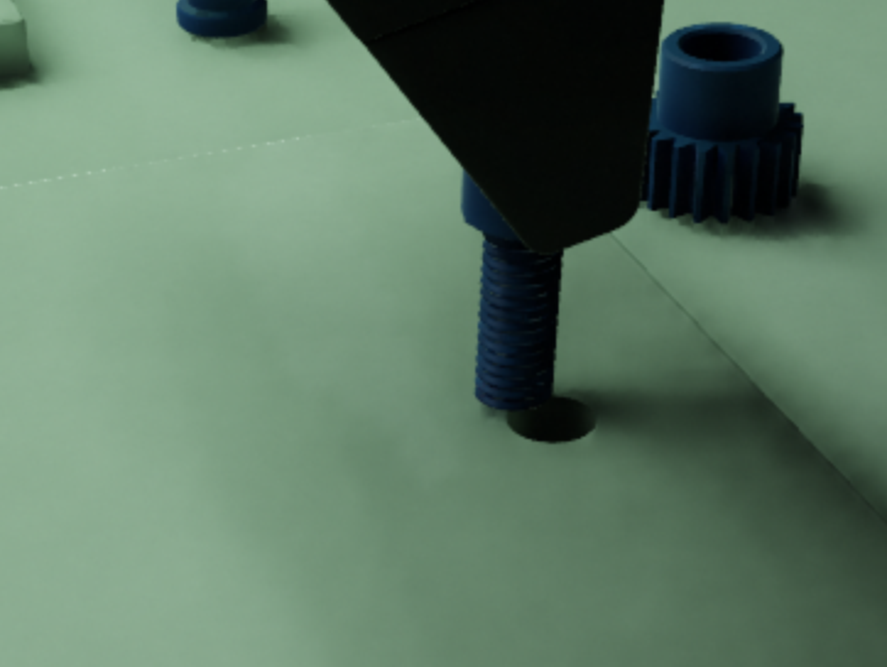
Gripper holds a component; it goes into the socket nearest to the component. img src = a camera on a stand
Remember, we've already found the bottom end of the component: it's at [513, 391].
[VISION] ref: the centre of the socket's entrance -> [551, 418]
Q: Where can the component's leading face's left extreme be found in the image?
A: [473, 390]
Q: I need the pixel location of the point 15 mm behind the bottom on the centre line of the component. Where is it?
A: [520, 262]
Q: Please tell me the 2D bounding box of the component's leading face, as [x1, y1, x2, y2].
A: [474, 372, 552, 412]
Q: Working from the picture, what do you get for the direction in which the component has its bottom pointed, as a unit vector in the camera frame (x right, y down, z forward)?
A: [0.00, 0.84, 0.54]
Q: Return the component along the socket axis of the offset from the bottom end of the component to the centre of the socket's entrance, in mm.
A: 1.1 mm
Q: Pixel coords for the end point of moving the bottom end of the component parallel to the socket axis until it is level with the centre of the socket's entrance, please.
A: [513, 401]
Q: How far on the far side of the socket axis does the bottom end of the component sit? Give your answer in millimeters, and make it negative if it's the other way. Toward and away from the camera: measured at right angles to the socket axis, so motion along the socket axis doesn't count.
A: 3.2
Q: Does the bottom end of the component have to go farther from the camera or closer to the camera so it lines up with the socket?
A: closer
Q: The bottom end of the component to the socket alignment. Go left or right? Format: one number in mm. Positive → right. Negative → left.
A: 4.0
